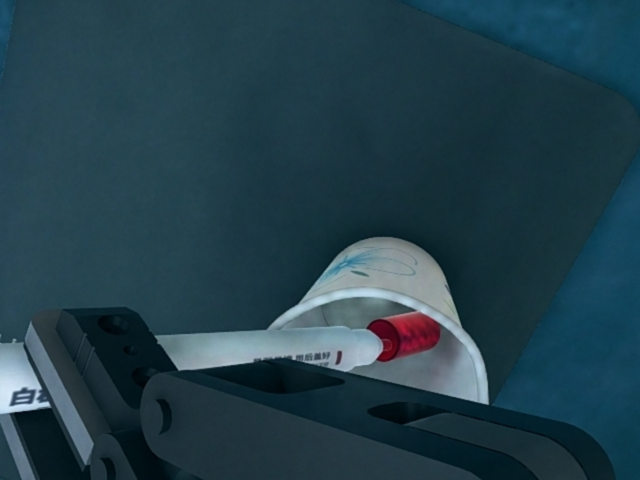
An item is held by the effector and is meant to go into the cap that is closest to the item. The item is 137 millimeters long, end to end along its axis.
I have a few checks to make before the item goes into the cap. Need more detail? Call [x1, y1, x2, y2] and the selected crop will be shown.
[320, 260, 470, 410]
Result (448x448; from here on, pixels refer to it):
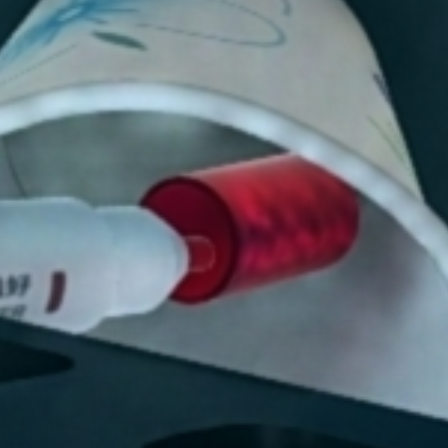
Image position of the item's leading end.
(206, 253)
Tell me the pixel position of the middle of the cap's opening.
(183, 240)
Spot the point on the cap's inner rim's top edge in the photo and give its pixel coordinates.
(169, 185)
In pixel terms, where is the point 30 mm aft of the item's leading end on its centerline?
(31, 268)
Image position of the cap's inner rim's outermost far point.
(139, 251)
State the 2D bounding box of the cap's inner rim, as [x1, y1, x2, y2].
[137, 184, 231, 296]
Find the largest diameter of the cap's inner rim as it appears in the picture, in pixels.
113 px
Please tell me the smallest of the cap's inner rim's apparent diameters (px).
92 px
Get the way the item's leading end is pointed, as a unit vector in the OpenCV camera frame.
[0.70, 0.07, 0.71]
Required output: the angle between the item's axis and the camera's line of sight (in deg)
38°
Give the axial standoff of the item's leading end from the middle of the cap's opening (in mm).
4.3 mm
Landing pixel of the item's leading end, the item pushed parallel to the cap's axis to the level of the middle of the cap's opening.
(226, 248)
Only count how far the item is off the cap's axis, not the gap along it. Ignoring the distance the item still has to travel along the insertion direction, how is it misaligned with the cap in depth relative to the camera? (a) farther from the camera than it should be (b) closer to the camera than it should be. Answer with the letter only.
b
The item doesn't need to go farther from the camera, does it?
Yes, it does.
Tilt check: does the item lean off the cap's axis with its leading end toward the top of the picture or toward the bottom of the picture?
Down
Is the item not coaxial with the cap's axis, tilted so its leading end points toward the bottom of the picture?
Yes
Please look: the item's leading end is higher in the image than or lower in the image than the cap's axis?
Lower
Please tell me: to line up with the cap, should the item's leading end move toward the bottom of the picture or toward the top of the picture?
Up
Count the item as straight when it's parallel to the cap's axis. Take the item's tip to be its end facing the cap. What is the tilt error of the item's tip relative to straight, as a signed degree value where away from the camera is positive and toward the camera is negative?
-4°
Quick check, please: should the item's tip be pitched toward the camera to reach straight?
No
